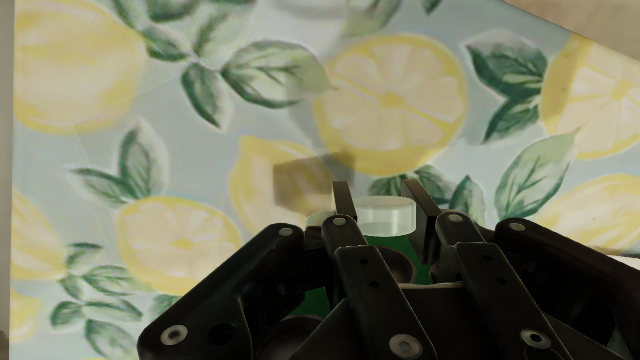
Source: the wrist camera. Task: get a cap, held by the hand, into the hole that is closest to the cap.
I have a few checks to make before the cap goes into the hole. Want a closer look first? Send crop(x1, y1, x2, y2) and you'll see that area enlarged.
crop(300, 180, 460, 340)
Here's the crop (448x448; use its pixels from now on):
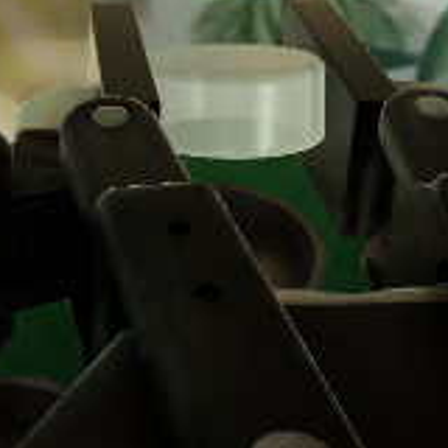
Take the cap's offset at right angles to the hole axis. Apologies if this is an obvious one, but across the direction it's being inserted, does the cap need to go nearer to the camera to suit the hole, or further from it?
further
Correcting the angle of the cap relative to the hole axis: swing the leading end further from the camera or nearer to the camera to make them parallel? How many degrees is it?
20° further
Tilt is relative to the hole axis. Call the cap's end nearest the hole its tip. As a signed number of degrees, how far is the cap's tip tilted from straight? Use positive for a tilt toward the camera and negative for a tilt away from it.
+20°
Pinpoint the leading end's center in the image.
(229, 136)
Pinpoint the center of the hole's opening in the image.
(218, 245)
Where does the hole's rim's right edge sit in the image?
(316, 255)
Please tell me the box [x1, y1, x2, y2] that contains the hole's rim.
[124, 187, 316, 313]
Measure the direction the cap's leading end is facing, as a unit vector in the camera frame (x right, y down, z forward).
[0.03, 0.99, 0.11]
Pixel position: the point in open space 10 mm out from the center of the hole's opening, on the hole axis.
(221, 195)
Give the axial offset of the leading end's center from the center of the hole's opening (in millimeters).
23
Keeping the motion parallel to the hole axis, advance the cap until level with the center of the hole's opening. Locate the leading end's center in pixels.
(221, 257)
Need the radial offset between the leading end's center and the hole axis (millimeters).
3
